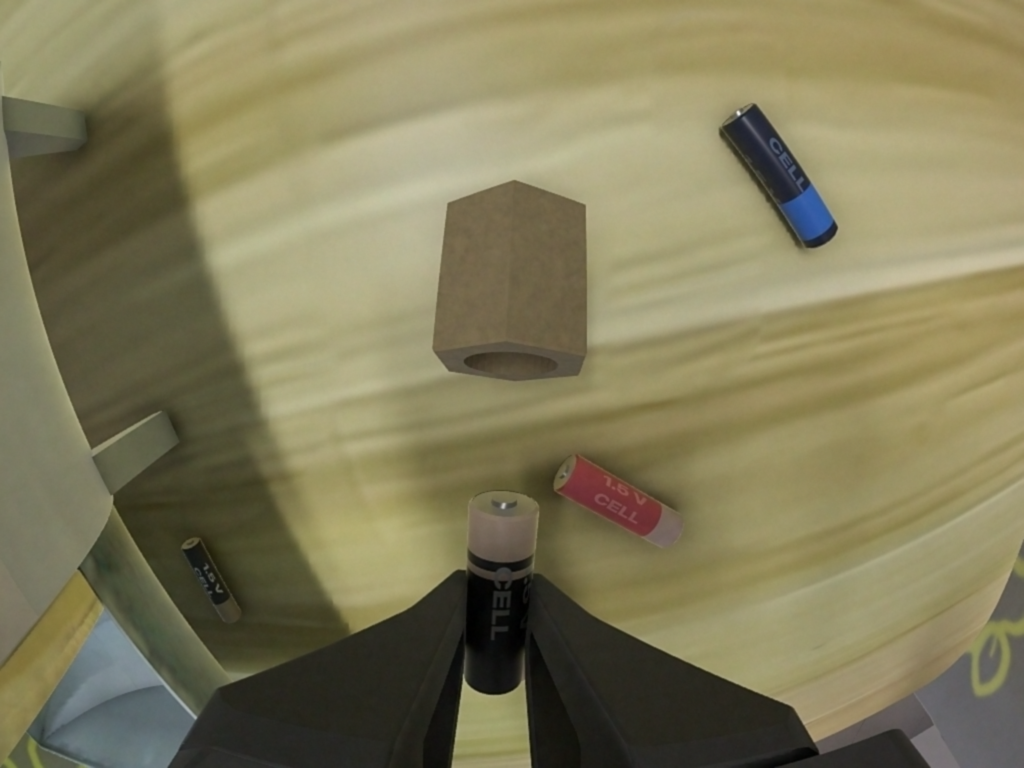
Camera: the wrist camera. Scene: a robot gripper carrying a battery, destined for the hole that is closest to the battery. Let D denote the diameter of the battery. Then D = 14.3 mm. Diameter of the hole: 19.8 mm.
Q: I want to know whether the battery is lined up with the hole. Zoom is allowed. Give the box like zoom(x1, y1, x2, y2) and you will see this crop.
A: zoom(240, 198, 810, 768)
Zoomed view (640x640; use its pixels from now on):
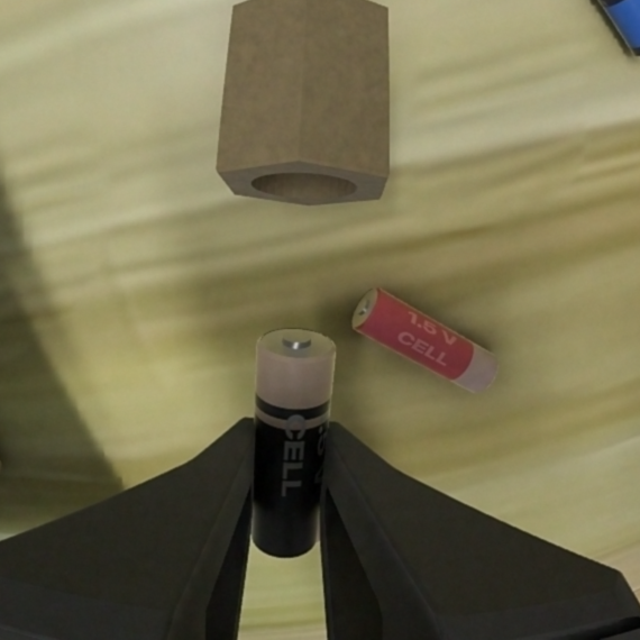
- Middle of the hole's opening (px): (304, 186)
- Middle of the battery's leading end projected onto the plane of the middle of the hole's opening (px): (303, 187)
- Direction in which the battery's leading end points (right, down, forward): [0.06, -0.98, -0.19]
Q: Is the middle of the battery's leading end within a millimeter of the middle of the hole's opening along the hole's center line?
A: No
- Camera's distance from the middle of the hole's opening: 10.2 cm
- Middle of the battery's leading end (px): (296, 336)
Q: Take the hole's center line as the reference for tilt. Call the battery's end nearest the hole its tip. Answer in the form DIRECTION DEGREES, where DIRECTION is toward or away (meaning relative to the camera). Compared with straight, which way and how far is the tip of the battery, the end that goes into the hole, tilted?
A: toward 22
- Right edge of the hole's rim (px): (357, 189)
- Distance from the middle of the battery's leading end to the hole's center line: 0 mm
